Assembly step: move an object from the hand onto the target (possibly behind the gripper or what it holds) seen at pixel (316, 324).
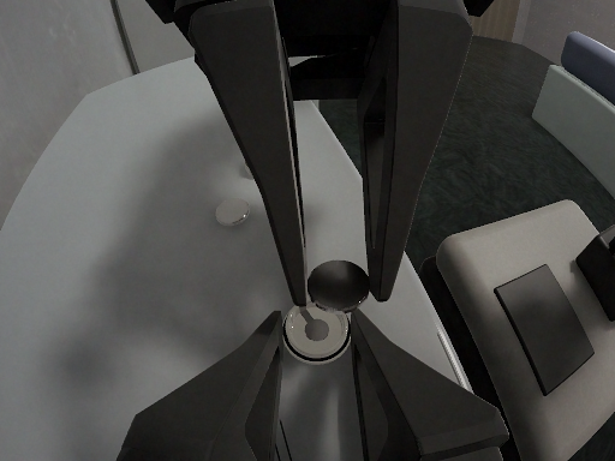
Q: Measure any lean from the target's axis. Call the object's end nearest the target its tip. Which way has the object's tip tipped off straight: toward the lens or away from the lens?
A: Toward the lens, by 8°.

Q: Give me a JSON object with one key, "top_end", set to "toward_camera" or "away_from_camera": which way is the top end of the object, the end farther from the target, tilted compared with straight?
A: {"top_end": "away_from_camera"}

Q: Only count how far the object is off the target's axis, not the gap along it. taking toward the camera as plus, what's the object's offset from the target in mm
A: -2.5 mm

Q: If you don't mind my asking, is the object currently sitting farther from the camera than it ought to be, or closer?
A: farther

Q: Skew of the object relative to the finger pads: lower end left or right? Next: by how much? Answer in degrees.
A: Hard to tell from this view: probably between 23° left and 6° right. I'd look again from closer, or from another side.
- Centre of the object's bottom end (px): (338, 288)
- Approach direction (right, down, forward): [0.05, 0.62, 0.78]
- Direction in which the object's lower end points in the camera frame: [0.05, 0.72, 0.69]
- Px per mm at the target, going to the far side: 2.3
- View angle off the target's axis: 20°
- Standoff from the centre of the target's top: 27.1 mm
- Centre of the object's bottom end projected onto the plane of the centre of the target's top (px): (335, 319)
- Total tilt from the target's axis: 8°
